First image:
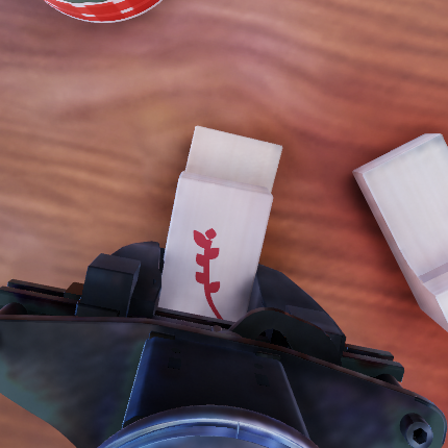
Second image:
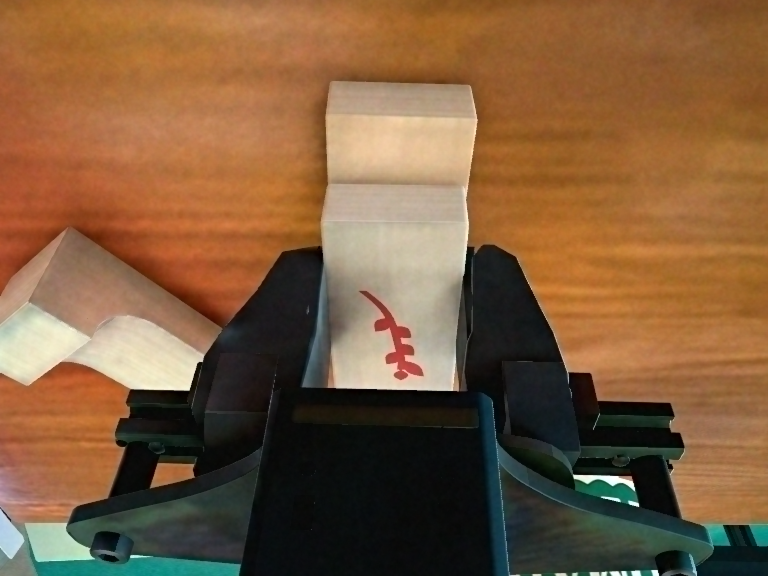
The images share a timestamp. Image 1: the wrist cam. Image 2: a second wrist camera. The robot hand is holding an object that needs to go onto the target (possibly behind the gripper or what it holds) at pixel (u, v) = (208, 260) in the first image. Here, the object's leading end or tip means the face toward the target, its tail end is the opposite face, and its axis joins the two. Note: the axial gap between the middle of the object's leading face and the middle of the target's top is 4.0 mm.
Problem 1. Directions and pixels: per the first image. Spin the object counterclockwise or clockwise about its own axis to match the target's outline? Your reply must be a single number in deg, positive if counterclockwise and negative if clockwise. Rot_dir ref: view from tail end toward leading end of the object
-2
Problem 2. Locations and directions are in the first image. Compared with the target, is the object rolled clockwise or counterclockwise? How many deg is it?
counterclockwise, 2°
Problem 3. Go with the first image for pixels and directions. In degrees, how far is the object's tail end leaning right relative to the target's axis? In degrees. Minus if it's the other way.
+1
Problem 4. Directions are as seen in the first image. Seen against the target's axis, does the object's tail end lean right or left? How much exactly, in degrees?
right, 1°
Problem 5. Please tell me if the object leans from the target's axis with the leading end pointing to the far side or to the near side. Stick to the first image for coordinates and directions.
near side
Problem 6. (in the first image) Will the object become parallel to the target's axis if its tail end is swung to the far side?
no
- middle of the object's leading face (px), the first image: (207, 264)
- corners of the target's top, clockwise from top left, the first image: (194, 124), (284, 145), (221, 389), (138, 369)
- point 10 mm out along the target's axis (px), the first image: (208, 268)
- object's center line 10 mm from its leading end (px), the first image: (207, 274)
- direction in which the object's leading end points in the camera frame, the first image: [0.02, -0.18, 0.98]
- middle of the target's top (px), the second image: (392, 279)
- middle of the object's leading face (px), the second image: (394, 290)
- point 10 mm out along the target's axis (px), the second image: (393, 308)
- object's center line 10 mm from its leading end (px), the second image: (394, 318)
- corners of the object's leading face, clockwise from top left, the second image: (326, 182), (465, 184), (448, 374), (340, 372)
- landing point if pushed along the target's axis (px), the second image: (394, 278)
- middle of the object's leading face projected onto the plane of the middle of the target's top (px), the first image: (207, 261)
